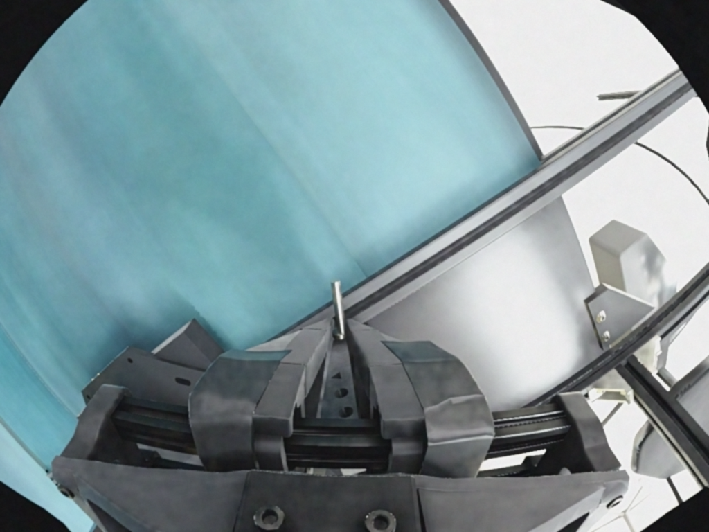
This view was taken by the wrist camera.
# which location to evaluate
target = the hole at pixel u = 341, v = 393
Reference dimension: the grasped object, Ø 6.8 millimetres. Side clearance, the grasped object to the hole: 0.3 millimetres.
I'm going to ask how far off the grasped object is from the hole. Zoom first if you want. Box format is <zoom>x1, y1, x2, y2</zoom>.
<zoom>240, 270, 430, 460</zoom>
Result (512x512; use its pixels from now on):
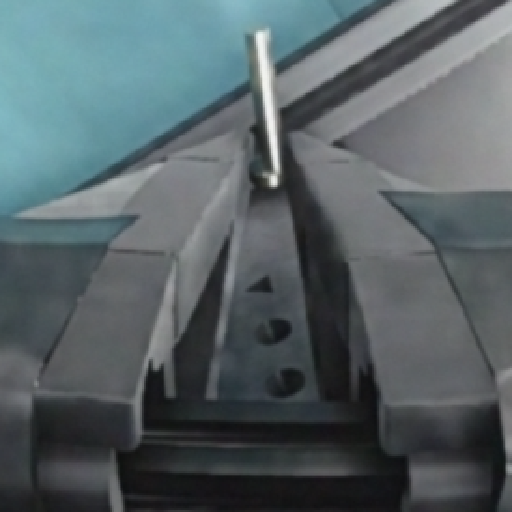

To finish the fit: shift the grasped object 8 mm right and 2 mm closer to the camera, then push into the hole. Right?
No. That move goes the wrong way. Swing the grasped object's rear end 8° left, pivoting on its leading end. Move the grasped object 8 mm left and 2 mm closer to the camera. Then slide it straight in.
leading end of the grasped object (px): [269, 178]
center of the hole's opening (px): [272, 331]
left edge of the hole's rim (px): [253, 337]
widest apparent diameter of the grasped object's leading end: 39 px
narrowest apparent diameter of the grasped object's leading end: 20 px
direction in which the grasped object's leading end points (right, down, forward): [0.10, 0.94, 0.33]
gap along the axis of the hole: 31 mm
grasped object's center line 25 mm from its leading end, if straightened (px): [228, 50]
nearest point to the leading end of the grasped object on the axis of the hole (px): [225, 200]
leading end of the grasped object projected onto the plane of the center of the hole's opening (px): [311, 310]
